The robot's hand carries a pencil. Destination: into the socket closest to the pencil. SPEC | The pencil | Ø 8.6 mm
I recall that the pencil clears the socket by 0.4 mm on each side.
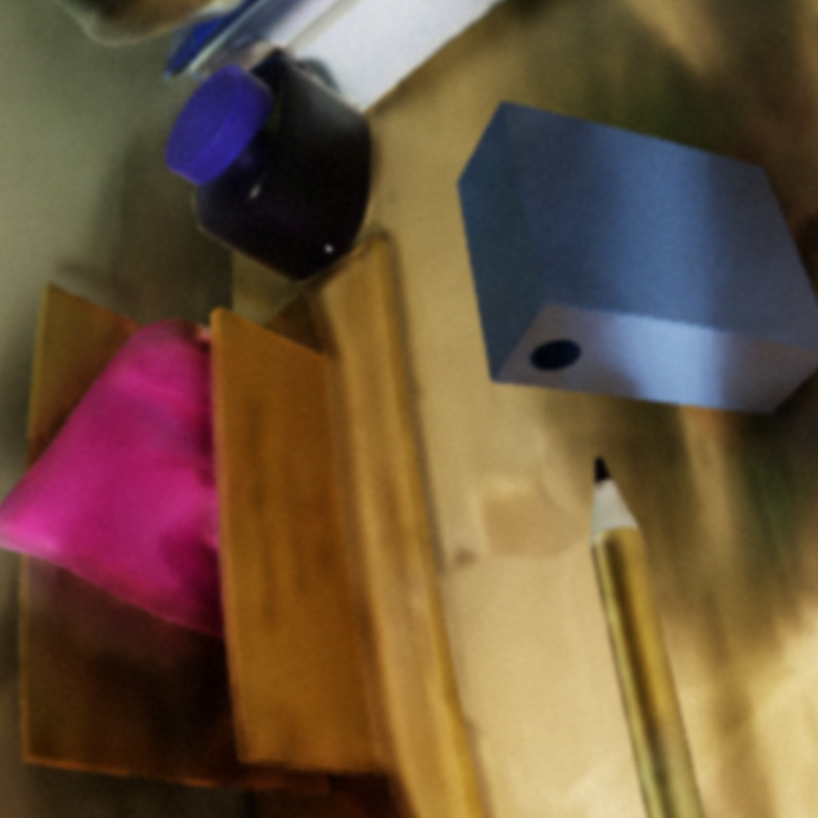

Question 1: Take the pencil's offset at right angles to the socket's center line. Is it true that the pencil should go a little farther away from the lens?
Yes

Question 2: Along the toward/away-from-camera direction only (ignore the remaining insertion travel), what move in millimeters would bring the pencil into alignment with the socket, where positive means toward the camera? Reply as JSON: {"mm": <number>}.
{"mm": -6.0}

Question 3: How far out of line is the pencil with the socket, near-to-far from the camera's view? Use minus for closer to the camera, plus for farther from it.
-6.0 mm

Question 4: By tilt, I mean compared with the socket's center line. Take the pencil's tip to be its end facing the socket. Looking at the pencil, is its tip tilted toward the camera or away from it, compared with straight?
toward

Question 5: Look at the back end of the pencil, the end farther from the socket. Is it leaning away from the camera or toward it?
Away

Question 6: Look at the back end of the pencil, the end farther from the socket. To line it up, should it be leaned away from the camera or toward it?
Toward it

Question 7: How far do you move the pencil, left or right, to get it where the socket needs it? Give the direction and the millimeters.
3.2 mm left

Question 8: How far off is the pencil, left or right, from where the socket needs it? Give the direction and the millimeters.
3.2 mm right
